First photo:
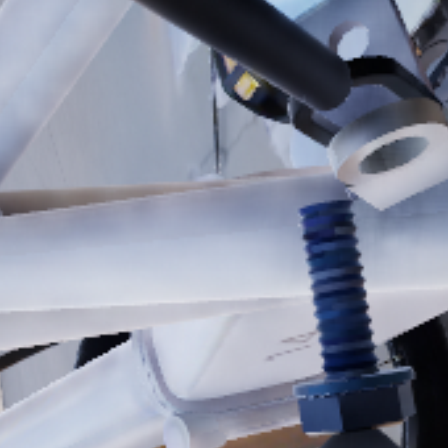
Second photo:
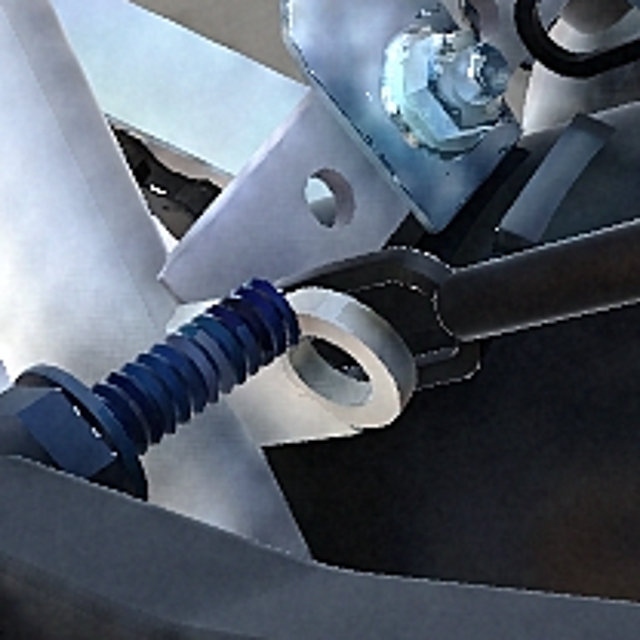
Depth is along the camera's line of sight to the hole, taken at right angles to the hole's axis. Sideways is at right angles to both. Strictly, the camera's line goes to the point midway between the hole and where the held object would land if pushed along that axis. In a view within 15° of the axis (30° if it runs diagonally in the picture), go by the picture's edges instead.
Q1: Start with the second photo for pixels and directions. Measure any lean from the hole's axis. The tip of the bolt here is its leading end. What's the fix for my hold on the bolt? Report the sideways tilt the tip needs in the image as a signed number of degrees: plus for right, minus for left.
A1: -14°
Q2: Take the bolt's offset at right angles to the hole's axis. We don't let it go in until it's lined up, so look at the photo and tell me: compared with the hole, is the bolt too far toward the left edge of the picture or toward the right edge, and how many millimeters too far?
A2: Toward the left edge, 6 mm
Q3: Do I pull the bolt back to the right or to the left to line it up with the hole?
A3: right
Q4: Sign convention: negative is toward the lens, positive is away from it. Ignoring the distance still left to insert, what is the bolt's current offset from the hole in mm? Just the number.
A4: -6
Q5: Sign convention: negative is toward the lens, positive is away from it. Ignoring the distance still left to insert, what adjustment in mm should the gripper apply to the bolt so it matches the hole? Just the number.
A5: 6
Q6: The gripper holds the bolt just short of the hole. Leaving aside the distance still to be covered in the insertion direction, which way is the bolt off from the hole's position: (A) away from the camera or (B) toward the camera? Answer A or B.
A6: B
